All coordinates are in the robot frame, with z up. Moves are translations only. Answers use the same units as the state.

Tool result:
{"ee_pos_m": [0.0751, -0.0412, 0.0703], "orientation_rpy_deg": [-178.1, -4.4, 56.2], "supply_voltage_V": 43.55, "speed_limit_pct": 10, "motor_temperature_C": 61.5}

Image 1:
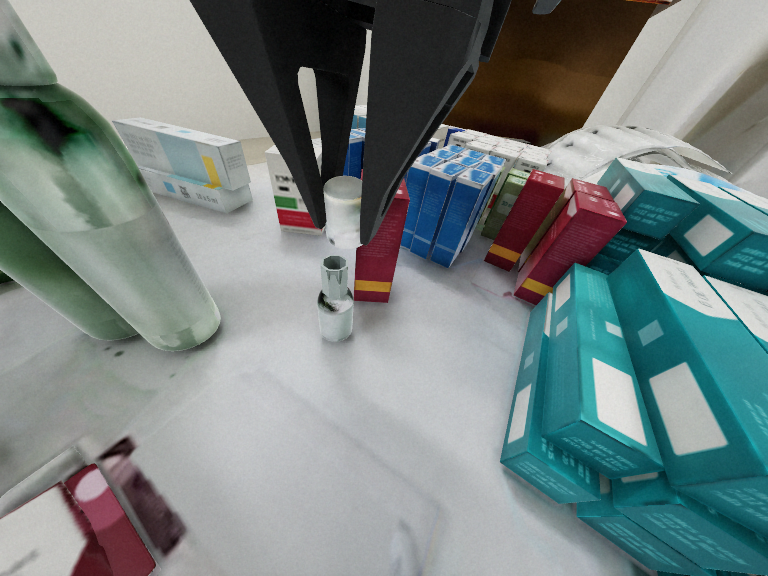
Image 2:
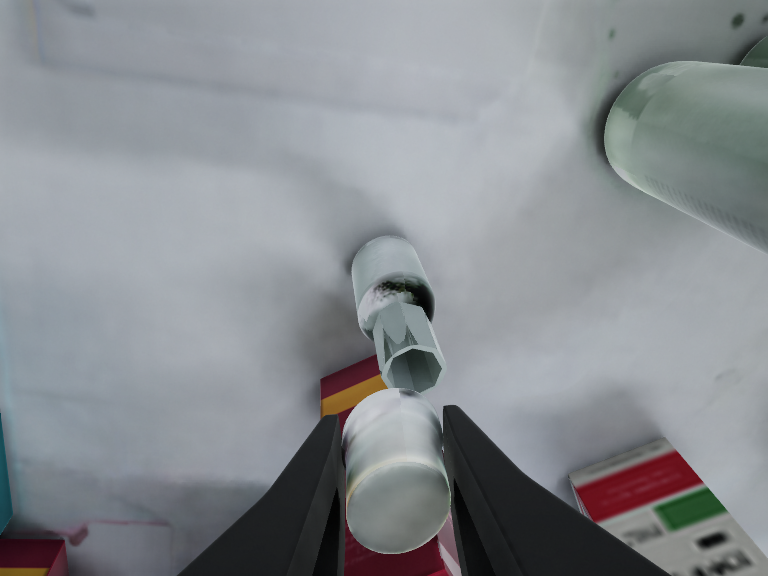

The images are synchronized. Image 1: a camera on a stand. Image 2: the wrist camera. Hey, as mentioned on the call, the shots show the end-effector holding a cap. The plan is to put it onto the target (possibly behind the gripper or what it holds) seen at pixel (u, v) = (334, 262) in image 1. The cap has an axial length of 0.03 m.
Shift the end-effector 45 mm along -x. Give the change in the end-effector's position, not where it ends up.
[-0.0450, 0.0000, 0.0000]
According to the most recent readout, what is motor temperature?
61.5 C
